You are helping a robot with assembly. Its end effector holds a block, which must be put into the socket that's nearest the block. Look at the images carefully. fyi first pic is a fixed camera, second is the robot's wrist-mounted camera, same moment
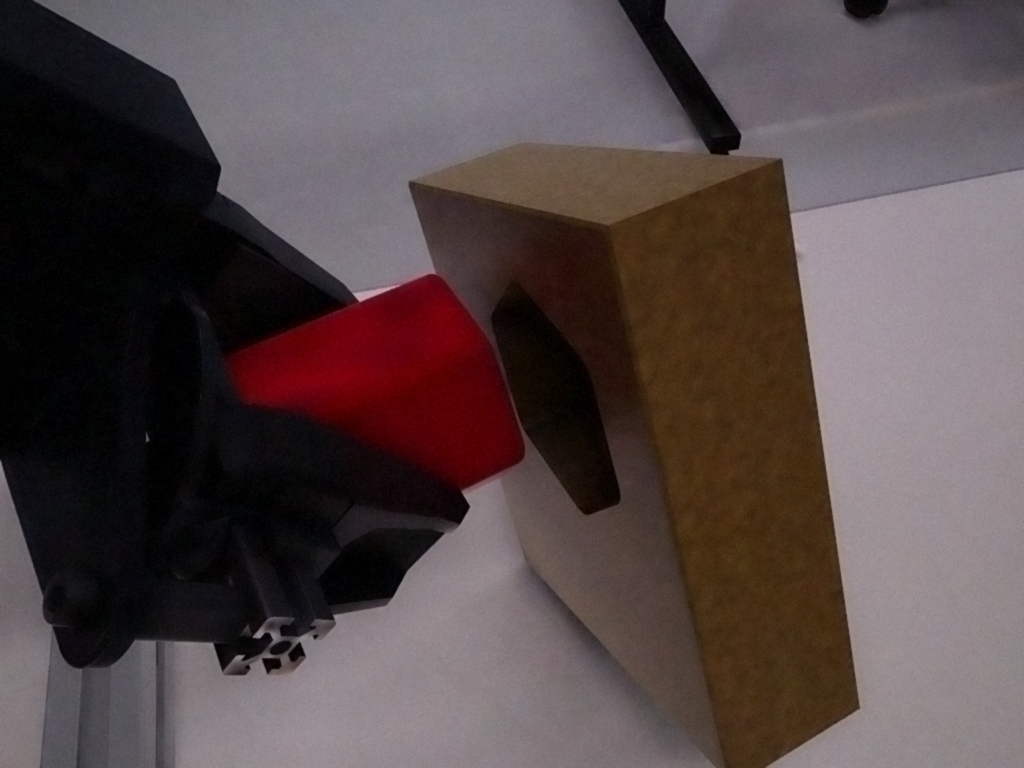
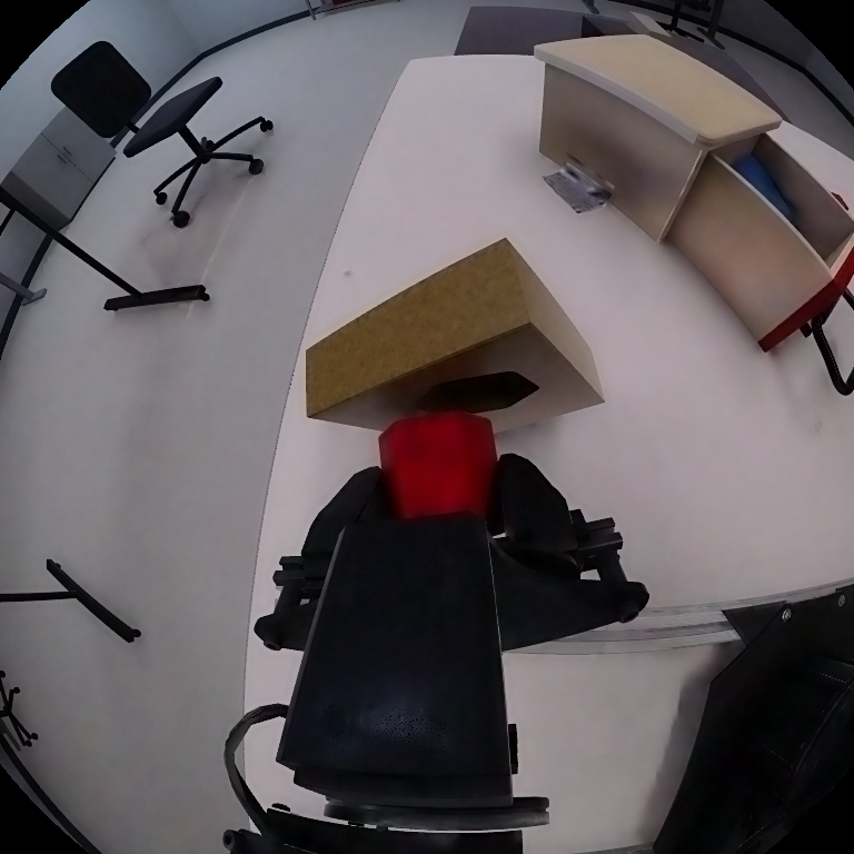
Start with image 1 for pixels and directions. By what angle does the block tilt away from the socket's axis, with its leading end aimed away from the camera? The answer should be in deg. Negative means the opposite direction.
-1
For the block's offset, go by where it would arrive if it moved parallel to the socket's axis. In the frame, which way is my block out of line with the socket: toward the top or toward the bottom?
top
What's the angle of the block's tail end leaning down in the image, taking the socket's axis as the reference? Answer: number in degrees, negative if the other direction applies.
+1
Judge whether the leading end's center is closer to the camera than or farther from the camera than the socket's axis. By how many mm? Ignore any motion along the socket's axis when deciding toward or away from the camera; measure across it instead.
15.1 mm farther
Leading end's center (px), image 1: (476, 374)
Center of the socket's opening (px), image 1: (550, 402)
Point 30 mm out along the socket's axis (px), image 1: (394, 471)
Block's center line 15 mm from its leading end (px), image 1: (405, 405)
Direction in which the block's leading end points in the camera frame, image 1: [0.88, -0.40, 0.26]
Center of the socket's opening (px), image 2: (477, 397)
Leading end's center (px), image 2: (433, 426)
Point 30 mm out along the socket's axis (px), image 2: (490, 480)
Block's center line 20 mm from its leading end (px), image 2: (441, 479)
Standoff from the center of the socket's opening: 6.5 mm
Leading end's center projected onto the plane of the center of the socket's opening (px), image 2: (431, 409)
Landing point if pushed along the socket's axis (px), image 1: (506, 361)
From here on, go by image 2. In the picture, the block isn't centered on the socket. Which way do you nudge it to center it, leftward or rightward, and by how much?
Rightward, 17.1 mm
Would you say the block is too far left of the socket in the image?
Yes
